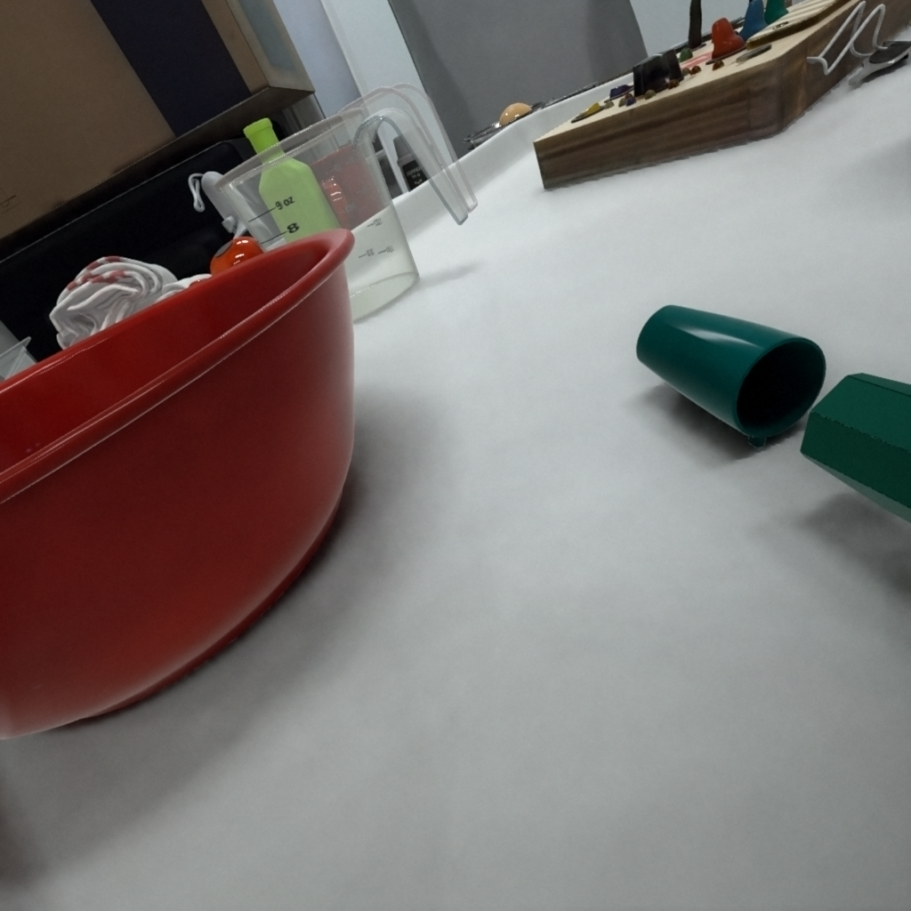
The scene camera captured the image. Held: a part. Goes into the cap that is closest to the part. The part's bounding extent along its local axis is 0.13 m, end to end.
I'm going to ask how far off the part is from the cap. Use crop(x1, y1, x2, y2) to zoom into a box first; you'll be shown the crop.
crop(611, 250, 911, 550)
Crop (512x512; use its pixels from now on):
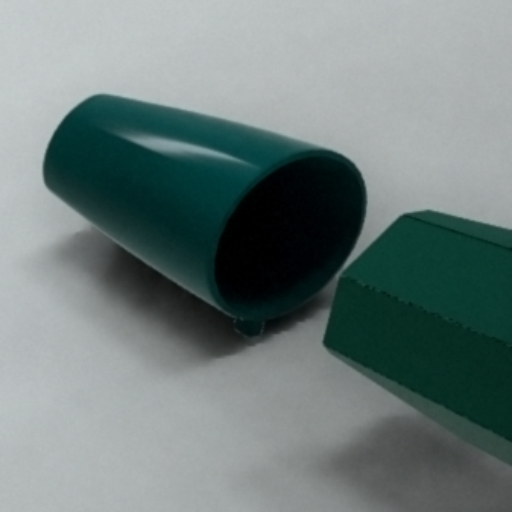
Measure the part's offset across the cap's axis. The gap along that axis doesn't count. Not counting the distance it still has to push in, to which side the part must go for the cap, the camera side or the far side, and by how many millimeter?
To the far side, 6.0 mm.
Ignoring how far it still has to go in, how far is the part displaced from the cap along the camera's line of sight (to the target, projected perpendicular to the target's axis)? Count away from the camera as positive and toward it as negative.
-6.0 mm
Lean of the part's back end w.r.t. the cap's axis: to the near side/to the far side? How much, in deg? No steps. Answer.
2 deg to the near side
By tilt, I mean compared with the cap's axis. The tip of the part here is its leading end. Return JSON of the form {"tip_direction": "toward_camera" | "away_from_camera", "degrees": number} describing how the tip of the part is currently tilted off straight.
{"tip_direction": "away_from_camera", "degrees": 2}
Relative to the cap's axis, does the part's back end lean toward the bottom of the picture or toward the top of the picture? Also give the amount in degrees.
2 deg up
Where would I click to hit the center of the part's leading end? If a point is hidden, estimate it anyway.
(408, 296)
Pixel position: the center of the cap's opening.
(287, 239)
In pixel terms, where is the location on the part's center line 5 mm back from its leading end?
(468, 320)
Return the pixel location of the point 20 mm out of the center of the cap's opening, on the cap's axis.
(480, 328)
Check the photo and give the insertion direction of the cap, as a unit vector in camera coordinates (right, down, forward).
[-0.24, -0.46, 0.85]
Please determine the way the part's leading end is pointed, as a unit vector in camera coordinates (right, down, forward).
[-0.22, -0.42, 0.88]
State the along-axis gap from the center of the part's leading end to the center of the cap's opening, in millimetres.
17.6
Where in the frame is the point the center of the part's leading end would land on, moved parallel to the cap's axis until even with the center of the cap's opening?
(247, 222)
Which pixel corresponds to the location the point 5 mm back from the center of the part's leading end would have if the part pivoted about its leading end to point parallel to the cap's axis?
(468, 323)
